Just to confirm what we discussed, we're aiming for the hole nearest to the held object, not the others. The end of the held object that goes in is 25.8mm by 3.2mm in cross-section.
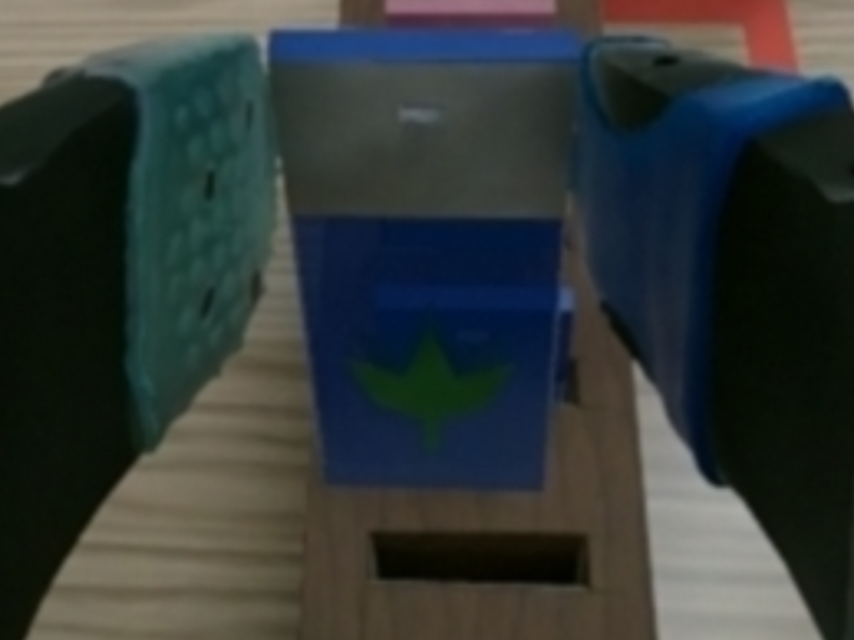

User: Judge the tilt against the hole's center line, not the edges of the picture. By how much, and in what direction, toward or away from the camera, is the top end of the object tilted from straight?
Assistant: 6° away from the camera

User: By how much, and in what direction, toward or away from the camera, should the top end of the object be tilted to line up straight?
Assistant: 6° toward the camera

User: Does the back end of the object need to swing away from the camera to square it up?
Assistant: No

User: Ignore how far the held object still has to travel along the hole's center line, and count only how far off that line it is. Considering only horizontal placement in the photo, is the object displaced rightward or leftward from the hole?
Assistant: It's displaced leftward.

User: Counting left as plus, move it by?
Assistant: -5.0 mm
